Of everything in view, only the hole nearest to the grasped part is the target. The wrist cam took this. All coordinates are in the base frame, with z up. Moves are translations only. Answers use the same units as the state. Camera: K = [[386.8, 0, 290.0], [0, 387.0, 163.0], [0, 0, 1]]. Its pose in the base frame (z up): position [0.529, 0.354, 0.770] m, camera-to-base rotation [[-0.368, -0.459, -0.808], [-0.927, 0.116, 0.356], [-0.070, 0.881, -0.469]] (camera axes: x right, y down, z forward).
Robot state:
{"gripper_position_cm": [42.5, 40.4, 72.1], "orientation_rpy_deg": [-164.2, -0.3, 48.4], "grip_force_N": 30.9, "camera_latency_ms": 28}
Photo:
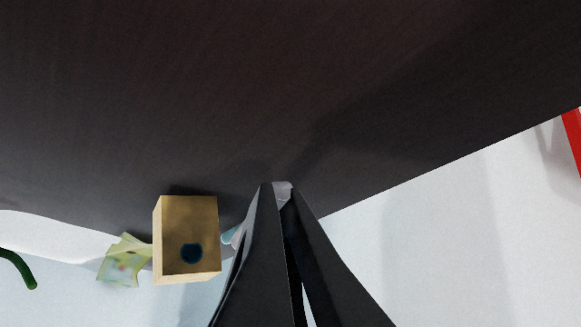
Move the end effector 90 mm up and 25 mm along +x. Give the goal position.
[45.0, 40.4, 81.1]
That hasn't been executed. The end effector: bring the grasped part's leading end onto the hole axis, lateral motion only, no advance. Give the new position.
[43.6, 41.4, 72.3]
